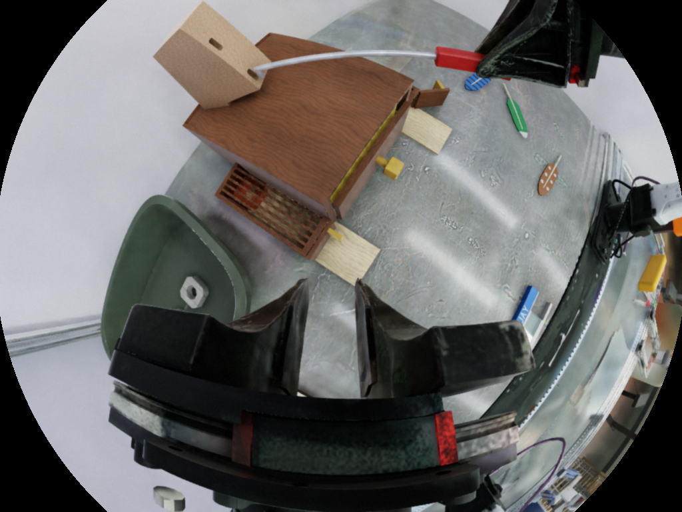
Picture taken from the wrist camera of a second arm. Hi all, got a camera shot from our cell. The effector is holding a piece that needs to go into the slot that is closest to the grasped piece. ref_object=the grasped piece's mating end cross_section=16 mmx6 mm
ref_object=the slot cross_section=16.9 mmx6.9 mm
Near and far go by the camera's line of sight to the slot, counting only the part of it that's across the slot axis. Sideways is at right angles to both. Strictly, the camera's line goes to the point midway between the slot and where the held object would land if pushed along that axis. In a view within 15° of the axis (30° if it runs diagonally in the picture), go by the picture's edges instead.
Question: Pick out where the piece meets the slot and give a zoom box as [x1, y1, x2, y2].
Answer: [220, 30, 320, 130]
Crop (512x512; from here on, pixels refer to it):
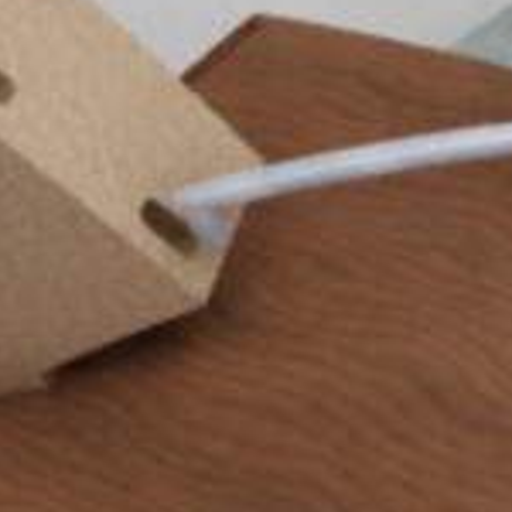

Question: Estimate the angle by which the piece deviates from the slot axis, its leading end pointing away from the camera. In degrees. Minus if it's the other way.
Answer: -11

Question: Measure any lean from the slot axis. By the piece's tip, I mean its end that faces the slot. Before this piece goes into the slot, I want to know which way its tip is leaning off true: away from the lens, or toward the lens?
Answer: Toward the lens

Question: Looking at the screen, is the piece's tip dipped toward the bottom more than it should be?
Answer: No

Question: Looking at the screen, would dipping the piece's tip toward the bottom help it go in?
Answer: Yes

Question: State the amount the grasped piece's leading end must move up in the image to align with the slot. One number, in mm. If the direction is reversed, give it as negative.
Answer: 0

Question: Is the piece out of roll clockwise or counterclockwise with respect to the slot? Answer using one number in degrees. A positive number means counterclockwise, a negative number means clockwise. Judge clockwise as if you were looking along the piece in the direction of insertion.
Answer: -5

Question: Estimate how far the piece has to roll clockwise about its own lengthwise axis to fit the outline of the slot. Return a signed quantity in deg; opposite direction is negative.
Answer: -5

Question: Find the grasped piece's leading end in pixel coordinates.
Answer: (189, 220)

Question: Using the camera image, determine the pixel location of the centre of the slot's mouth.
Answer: (170, 228)

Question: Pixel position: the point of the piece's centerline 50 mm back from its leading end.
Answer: (431, 170)

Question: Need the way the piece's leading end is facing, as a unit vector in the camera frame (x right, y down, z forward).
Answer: [-0.98, -0.06, 0.17]

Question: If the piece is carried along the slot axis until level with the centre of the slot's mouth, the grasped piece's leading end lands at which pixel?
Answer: (169, 228)

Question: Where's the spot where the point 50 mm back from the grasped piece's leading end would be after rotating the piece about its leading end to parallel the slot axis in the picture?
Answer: (400, 142)

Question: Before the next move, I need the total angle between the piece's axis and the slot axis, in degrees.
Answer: 14°
